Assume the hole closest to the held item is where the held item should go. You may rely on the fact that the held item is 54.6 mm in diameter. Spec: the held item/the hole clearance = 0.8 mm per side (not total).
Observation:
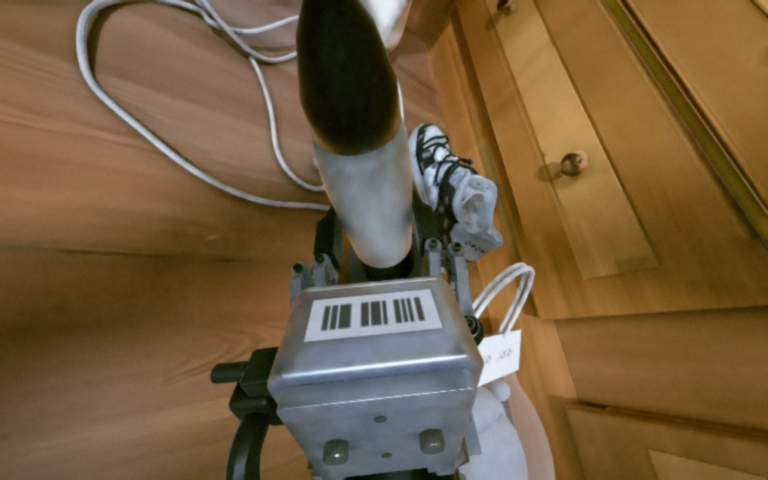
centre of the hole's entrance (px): (387, 260)
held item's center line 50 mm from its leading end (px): (376, 213)
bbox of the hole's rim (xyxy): [360, 236, 414, 286]
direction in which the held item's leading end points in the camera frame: [0.10, 0.46, 0.88]
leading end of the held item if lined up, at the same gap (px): (384, 247)
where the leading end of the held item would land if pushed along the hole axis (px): (385, 255)

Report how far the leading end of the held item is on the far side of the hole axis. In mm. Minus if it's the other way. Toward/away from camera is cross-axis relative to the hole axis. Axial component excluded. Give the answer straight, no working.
5.7

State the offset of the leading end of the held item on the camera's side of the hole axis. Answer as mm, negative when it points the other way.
-5.7
